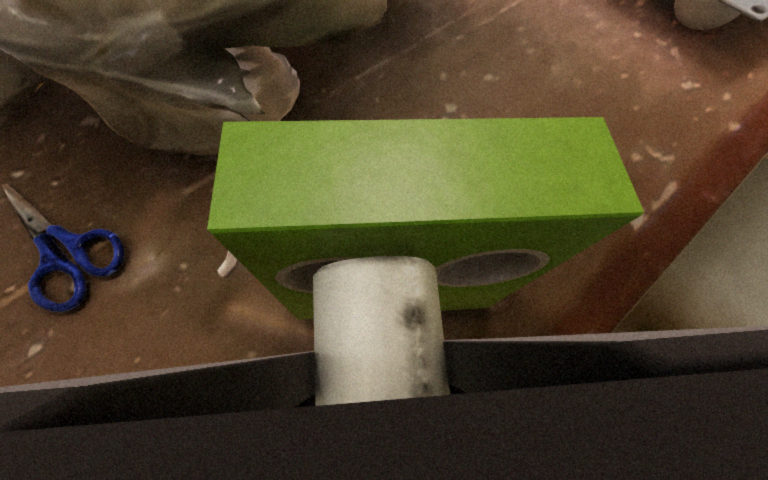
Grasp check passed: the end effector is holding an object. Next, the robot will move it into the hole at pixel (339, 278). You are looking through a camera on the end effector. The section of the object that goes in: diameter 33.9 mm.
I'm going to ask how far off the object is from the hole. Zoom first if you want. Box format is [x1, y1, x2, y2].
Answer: [220, 130, 560, 470]
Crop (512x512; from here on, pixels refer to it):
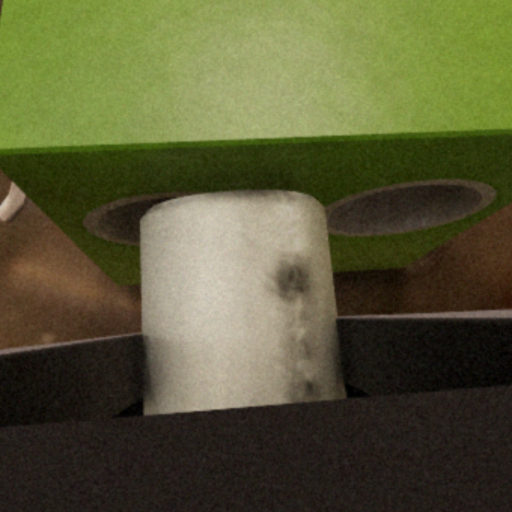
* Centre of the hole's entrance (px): (179, 223)
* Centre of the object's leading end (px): (232, 208)
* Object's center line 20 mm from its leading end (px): (240, 320)
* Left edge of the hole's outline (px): (98, 228)
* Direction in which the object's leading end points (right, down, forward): [-0.07, -0.96, 0.26]
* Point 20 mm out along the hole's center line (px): (181, 317)
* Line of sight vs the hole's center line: 73°
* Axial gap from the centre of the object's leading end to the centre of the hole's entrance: 3 mm
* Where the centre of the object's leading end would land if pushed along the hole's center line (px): (231, 193)
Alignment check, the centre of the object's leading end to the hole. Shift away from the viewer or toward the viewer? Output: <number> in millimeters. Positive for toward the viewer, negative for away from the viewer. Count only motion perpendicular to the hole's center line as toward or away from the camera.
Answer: -18
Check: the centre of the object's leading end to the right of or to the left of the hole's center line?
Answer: Right
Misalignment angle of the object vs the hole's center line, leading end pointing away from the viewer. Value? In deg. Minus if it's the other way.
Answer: -8
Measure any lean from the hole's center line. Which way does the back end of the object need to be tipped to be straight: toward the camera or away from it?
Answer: The back end needs to be tipped toward the camera.
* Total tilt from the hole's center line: 8°
